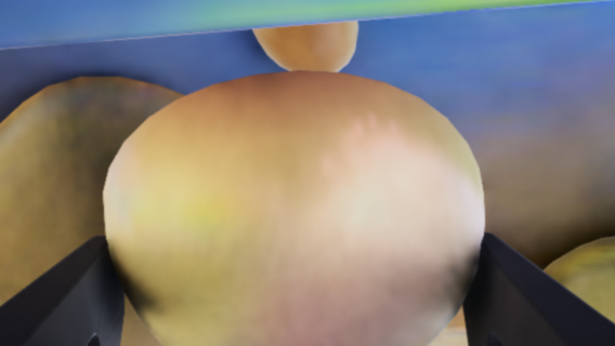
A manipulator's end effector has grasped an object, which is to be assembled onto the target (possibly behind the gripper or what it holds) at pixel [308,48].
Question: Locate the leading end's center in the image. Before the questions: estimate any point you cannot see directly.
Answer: x=296, y=213
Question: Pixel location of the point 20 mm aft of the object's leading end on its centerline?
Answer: x=298, y=330
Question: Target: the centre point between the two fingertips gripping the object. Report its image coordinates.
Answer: x=293, y=266
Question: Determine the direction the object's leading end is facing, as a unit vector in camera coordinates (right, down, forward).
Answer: [-0.02, -0.71, 0.70]
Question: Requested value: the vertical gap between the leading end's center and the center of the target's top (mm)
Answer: 30.2 mm
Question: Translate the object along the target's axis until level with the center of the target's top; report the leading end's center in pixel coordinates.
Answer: x=279, y=85
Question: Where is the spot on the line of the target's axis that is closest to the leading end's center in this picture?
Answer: x=331, y=175
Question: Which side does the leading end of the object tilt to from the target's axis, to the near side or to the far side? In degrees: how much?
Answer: near side, 1 degree
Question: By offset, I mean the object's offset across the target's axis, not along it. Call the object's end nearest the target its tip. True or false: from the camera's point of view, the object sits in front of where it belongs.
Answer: False
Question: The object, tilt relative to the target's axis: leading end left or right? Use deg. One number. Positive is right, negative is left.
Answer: 5
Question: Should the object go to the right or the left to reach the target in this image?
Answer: The right
